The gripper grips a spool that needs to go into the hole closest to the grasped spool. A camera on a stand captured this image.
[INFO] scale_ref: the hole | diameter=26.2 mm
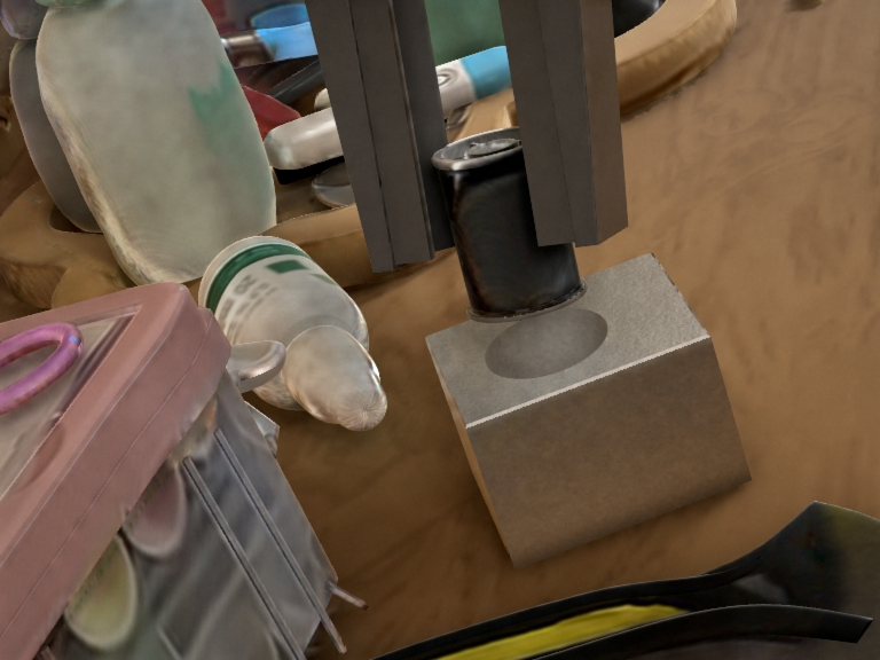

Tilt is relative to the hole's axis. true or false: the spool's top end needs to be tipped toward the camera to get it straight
true

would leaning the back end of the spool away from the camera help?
no

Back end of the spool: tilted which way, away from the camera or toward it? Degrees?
Away from the camera, 12°

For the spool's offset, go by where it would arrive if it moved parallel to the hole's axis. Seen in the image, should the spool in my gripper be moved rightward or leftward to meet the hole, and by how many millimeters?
Rightward, 1 mm

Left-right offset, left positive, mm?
1 mm

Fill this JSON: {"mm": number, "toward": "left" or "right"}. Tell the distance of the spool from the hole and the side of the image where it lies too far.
{"mm": 1, "toward": "left"}

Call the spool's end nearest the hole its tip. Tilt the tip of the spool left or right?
Right

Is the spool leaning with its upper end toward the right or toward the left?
Its upper end is leaning toward the right.
